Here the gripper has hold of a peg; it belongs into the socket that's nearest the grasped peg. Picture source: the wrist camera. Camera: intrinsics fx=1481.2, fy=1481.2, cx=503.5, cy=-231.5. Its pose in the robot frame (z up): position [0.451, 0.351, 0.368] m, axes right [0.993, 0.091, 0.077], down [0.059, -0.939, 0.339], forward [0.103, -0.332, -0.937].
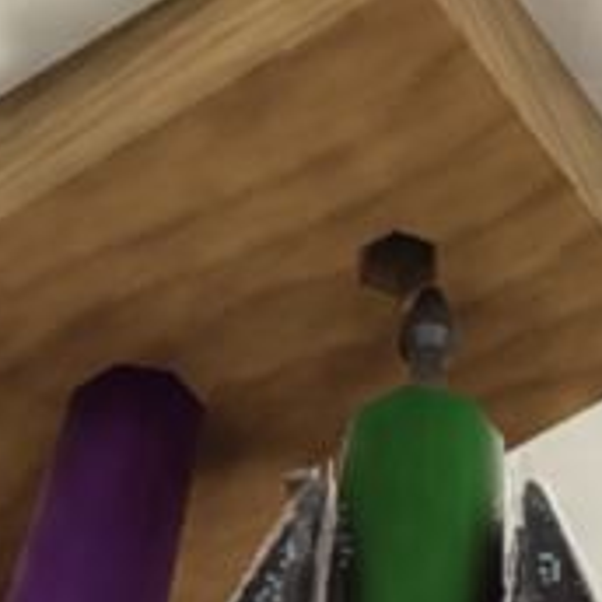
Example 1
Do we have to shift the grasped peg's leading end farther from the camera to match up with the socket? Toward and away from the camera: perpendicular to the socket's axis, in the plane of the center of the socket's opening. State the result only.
No

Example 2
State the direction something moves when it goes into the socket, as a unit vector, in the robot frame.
[0.00, 0.00, -1.00]

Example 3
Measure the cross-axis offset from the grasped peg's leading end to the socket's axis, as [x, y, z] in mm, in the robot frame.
[-2.8, 1.5, 0.0]

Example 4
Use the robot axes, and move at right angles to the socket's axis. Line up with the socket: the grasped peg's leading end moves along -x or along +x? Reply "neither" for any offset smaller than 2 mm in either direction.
-x

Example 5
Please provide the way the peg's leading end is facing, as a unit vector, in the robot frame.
[0.07, 0.02, -1.00]

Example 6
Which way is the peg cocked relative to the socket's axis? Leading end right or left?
Right

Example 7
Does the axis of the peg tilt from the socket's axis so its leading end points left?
No

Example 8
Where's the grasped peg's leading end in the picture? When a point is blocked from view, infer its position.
(431, 292)

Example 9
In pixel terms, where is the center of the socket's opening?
(398, 266)

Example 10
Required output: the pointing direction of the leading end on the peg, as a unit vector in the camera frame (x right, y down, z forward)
[0.00, -0.36, 0.93]

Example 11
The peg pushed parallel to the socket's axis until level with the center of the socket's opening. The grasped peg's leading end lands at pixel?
(431, 282)

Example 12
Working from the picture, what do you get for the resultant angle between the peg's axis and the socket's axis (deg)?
5 degrees
